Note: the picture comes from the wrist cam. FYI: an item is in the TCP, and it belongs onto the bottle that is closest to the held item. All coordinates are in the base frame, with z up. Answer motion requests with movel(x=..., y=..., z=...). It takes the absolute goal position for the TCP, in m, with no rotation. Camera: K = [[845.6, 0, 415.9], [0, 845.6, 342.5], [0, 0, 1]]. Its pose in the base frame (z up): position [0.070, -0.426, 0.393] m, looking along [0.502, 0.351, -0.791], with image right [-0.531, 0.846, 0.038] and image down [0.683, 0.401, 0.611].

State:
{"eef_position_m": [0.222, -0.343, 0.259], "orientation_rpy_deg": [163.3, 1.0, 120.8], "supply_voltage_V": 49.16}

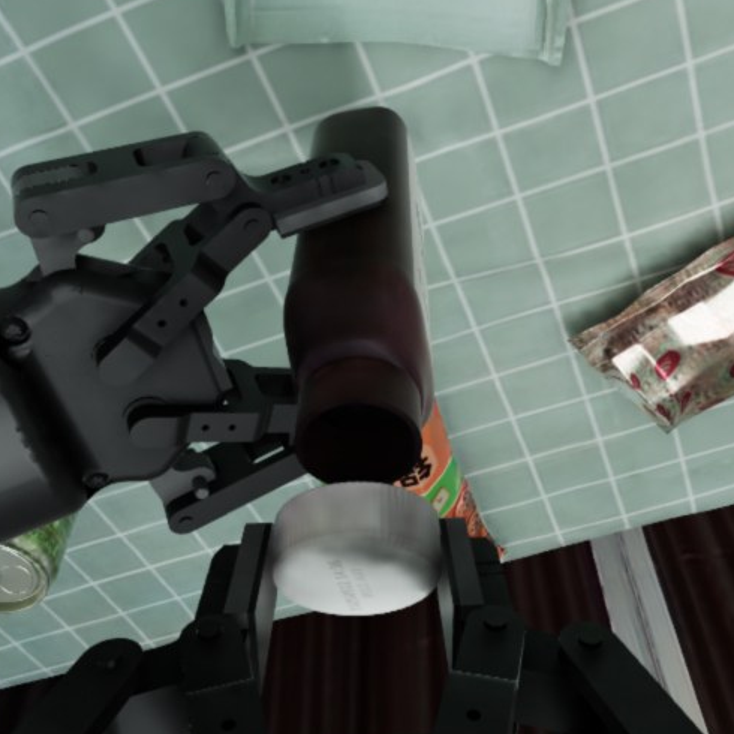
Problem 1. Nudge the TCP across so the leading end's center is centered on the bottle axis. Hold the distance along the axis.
movel(x=0.218, y=-0.346, z=0.259)

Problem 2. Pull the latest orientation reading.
[163.3, 1.0, 120.8]
